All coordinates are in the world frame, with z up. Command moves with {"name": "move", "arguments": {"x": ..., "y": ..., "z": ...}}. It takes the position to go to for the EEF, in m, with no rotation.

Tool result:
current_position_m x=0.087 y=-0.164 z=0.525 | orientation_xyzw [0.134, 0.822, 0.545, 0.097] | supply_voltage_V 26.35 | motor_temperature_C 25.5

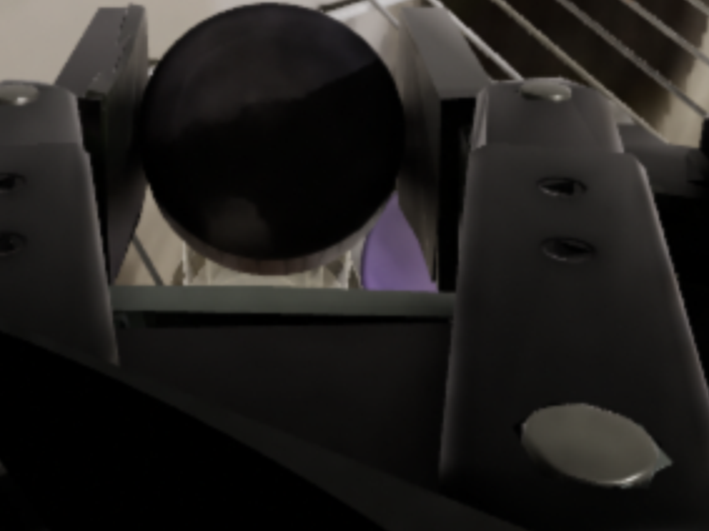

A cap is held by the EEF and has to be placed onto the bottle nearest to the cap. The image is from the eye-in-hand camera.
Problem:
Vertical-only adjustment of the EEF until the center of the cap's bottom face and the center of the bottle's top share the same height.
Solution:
{"name": "move", "arguments": {"x": 0.087, "y": -0.164, "z": 0.494}}
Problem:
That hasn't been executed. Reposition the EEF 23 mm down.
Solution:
{"name": "move", "arguments": {"x": 0.087, "y": -0.164, "z": 0.502}}
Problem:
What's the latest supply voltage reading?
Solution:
26.35 V
